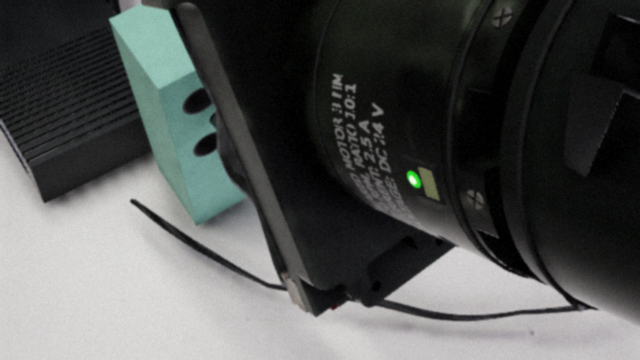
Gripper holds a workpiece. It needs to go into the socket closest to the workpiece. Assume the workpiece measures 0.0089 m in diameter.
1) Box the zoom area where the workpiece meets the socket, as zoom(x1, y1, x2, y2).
zoom(160, 60, 260, 160)
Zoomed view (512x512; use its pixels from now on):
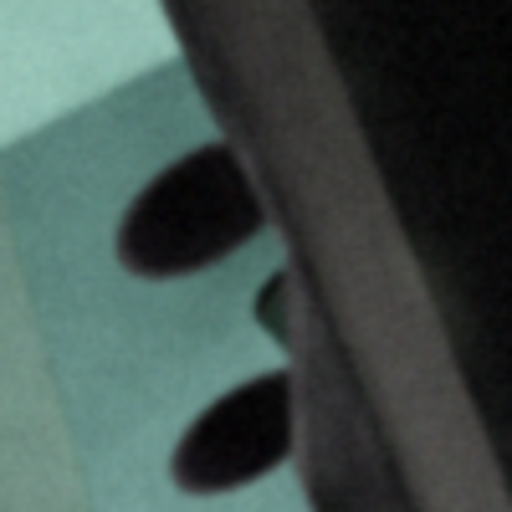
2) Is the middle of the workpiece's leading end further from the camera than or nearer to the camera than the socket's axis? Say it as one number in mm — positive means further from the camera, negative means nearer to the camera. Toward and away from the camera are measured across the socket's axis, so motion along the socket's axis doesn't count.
9.2
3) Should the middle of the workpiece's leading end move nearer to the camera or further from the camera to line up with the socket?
nearer
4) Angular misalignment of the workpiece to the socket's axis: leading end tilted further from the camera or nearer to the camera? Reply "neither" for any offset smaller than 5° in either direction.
neither
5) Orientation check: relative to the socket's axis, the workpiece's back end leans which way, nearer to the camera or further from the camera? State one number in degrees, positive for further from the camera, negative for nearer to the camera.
-3
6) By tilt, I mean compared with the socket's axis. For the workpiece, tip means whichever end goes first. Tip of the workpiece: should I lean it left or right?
Right.
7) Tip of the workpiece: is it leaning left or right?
Left.
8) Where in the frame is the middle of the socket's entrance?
(204, 208)
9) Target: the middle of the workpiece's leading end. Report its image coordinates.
(285, 291)
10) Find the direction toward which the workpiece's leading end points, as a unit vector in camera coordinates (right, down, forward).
[-0.63, -0.65, 0.43]
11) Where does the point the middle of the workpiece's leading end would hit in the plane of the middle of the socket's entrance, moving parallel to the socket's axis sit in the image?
(261, 258)
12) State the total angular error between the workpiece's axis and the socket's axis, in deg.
6
